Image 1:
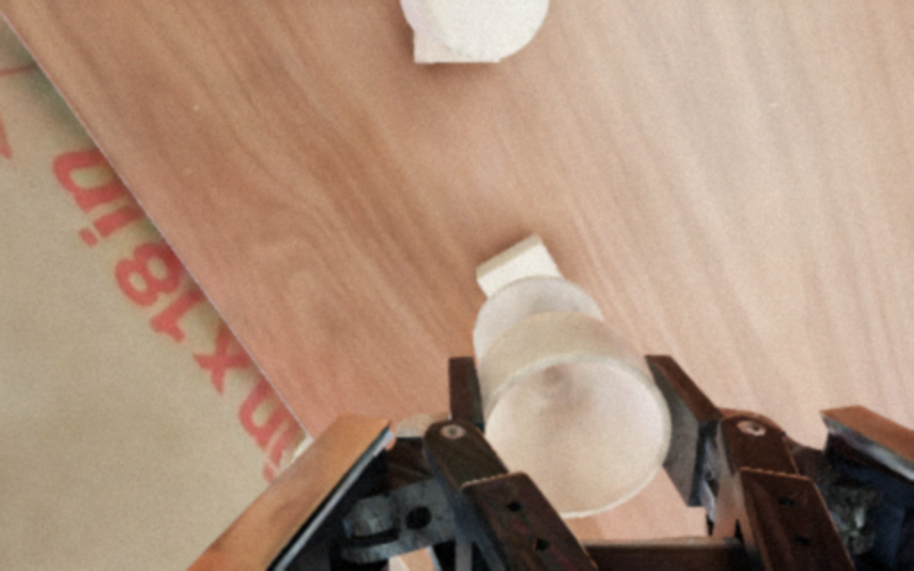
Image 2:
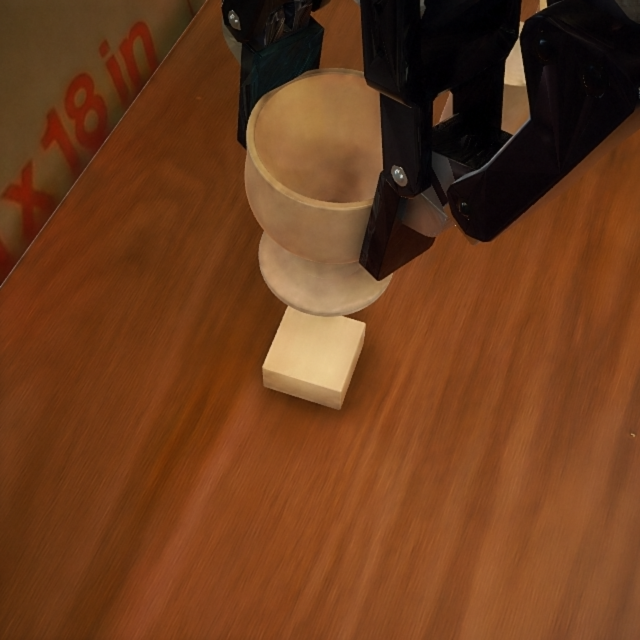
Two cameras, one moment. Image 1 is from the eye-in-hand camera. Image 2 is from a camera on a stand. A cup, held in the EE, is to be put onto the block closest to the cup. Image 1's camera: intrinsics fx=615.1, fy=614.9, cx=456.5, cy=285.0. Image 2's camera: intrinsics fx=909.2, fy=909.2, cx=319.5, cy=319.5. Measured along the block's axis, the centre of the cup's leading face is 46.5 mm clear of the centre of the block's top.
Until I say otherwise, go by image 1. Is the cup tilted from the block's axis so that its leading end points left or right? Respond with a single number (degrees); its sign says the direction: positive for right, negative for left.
-1
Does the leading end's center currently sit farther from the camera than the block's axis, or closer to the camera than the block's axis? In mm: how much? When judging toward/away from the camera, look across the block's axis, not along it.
Closer, 4.6 mm
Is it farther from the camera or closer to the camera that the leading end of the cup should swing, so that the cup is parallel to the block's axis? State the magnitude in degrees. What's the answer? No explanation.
0°
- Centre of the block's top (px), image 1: (526, 291)
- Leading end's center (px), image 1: (537, 333)
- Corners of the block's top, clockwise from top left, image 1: (475, 280), (540, 242), (576, 302), (512, 337)
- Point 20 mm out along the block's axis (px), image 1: (532, 312)
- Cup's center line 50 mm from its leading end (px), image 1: (568, 423)
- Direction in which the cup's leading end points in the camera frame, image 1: [-0.03, -0.37, 0.93]
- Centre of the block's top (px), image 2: (314, 344)
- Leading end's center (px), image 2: (326, 259)
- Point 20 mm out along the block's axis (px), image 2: (316, 315)
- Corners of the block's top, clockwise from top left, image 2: (289, 298), (367, 322), (342, 392), (260, 367)
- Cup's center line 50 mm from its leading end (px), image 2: (336, 154)
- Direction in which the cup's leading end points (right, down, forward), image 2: [-0.05, 0.49, 0.87]
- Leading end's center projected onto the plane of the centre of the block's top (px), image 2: (321, 334)
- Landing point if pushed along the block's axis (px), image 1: (522, 281)
